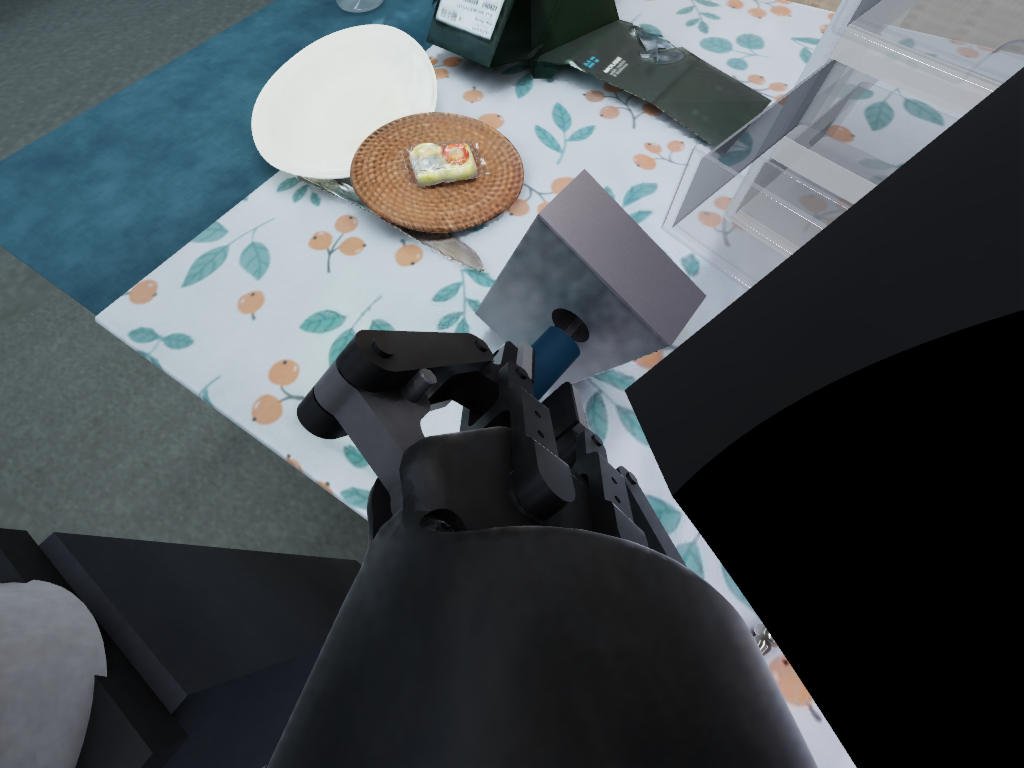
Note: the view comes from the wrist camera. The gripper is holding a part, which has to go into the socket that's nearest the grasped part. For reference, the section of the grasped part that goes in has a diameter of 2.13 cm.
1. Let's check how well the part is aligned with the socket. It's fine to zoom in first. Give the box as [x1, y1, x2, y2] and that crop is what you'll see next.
[510, 280, 620, 390]
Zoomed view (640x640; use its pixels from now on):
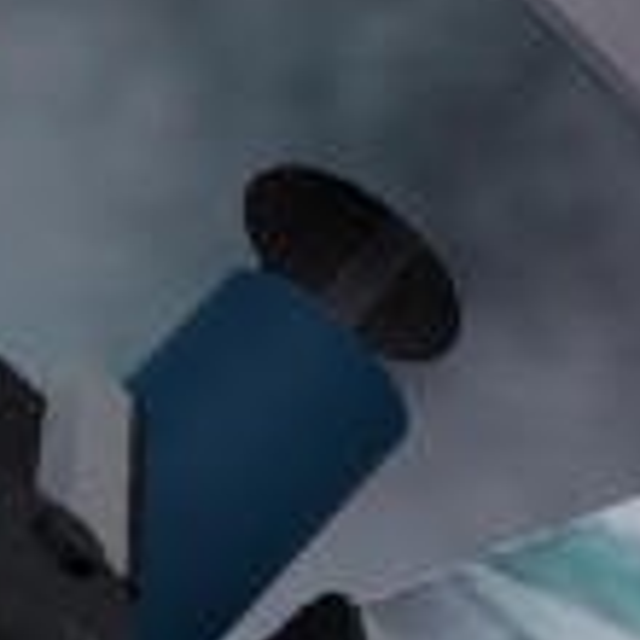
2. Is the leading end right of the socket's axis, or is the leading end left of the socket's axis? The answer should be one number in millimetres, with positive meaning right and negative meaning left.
+2.7
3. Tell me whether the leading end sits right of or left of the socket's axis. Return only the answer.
right
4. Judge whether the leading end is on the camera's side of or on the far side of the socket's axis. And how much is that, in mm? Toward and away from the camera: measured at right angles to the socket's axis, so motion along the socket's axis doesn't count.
far side, 0.2 mm
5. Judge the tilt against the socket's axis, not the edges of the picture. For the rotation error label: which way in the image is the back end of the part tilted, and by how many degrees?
Left, 2°
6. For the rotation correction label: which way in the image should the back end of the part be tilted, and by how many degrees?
Right, 2°
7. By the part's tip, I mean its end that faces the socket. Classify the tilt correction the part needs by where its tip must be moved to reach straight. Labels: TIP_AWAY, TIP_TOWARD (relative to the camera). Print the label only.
TIP_AWAY
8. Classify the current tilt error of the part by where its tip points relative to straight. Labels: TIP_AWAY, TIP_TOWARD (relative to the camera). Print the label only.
TIP_TOWARD
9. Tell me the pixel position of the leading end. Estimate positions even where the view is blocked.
(314, 355)
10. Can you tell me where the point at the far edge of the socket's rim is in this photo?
(308, 316)
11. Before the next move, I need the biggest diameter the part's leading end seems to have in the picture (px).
245 px
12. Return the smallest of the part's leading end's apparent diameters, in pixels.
88 px
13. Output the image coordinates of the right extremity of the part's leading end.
(405, 438)
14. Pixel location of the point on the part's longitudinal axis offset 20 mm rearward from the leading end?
(163, 518)
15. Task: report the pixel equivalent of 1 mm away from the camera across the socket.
5.9
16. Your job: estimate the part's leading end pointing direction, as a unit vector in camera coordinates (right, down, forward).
[0.67, -0.72, 0.20]
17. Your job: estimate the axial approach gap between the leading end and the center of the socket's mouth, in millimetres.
8.9 mm
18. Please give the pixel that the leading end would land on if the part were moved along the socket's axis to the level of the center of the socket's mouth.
(372, 287)
